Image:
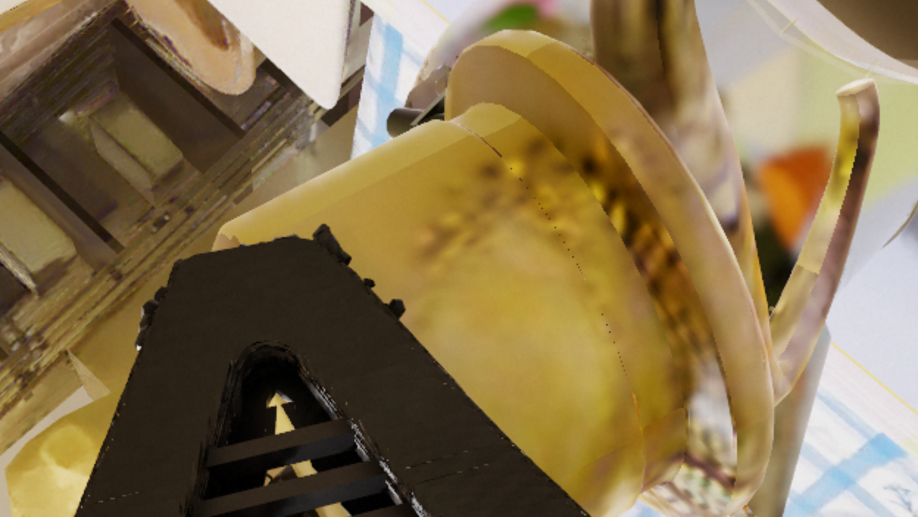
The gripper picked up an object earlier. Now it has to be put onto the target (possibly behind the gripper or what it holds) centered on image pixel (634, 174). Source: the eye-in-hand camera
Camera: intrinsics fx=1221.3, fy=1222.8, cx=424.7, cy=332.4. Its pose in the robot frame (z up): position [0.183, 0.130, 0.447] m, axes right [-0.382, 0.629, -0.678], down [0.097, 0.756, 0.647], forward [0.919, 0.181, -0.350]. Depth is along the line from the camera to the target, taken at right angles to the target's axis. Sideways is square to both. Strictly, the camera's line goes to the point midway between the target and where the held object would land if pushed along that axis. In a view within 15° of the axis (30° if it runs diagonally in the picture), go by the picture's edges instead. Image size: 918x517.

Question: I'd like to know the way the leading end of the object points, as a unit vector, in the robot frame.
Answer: [-0.17, 0.26, -0.95]
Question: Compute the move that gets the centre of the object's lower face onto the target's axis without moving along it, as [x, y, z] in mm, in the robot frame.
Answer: [0.9, -6.8, 0.0]
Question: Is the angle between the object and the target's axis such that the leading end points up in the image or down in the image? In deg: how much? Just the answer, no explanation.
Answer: 17 deg down
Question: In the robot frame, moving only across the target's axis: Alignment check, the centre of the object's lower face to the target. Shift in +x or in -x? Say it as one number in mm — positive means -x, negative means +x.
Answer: -0.9
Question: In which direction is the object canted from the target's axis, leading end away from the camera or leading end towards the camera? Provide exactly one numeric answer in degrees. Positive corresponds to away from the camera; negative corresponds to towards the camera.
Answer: -6
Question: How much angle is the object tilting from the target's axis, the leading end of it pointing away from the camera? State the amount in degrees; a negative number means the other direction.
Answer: -6
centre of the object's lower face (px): (614, 270)
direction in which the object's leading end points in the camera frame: [0.87, -0.44, 0.22]
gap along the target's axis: 11.2 mm
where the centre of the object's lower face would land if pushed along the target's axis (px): (670, 214)
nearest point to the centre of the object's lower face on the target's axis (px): (577, 229)
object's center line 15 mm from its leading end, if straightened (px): (535, 350)
